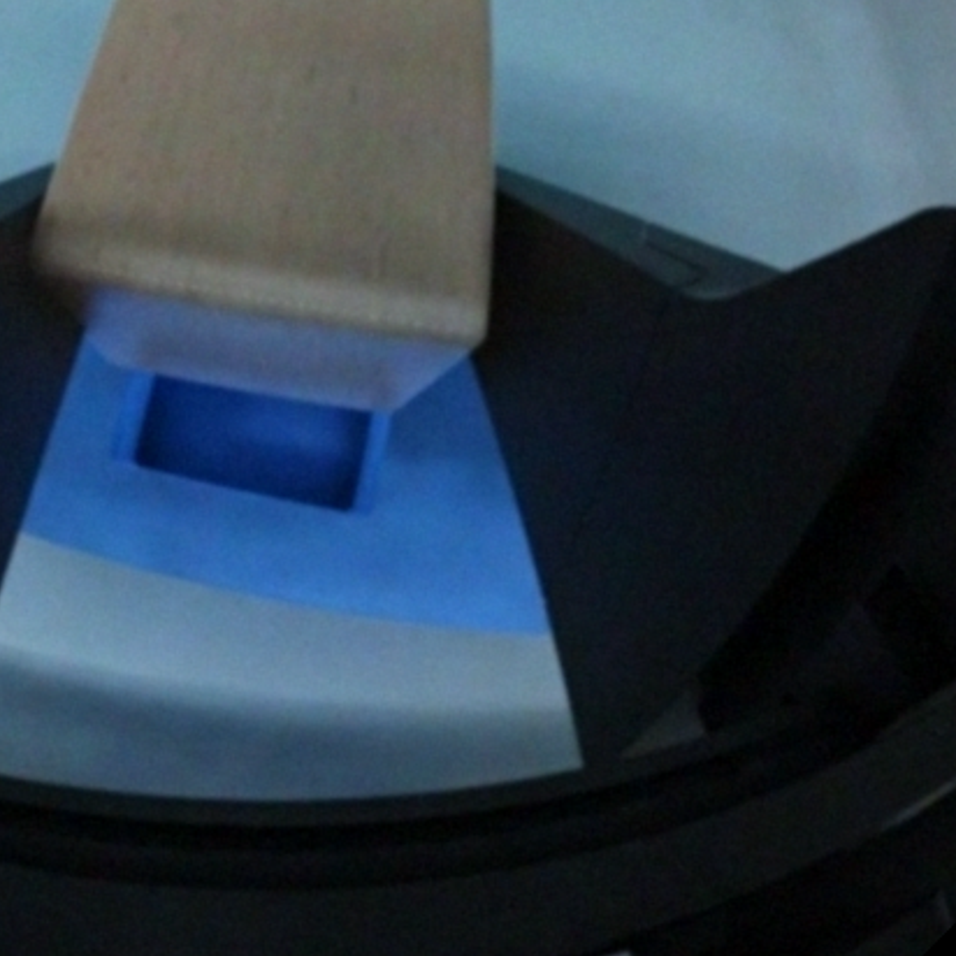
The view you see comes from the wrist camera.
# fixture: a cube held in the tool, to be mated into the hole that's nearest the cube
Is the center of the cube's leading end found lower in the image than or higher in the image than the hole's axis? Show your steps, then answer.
Bottom at (274,252), hole at (267,361)
Gap along the axis ≈ 25.7 mm
Pushed straight in, it lands at (271,293)
Its miss has a component of 67.5 px toward the top of the picture
Scale that way ≈ 5.09 px/mm
Offset = 67.5 / 5.09 = 13.3 mm
So: higher
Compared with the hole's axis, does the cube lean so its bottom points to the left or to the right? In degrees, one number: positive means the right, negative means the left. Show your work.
Bottom at (274,252)
30 mm back along its center line: (283,164)
If it were straight, that would be at (279,175)
The difference has a component of 3.8 px to the right
At about 8.18 px/mm, that's 3.8 / 8.18 = 0.5 mm
Its upper end leans asin(0.5 / 30) = 1° that way, so its bottom points to the left
So: -1
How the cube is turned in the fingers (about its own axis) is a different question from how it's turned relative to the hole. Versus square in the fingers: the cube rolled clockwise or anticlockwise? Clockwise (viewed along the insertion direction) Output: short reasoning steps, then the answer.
Across its bottom, its midline runs from (139,229) to (412,274)
Square in the fingers, that would run from (135,250) to (412,252)
So it's rolled about 10° clockwise
So: clockwise
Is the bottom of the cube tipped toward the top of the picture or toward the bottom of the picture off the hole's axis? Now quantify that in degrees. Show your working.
Bottom at (274,252)
30 mm back along its center line: (283,164)
If it were straight, that would be at (279,175)
The difference has a component of 10.5 px toward the top of the picture
At about 7.45 px/mm, that's 10.5 / 7.45 = 1.4 mm
Its upper end leans asin(1.4 / 30) = 3° that way, so its bottom points toward the bottom of the picture
So: down, 3°
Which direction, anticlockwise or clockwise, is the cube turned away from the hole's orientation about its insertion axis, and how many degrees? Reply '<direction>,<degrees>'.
anticlockwise,2
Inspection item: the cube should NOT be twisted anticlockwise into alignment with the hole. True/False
True
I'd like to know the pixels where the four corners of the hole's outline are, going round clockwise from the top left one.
(173,212), (416,260), (370,519), (106,461)
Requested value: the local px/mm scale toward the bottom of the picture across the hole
5.2
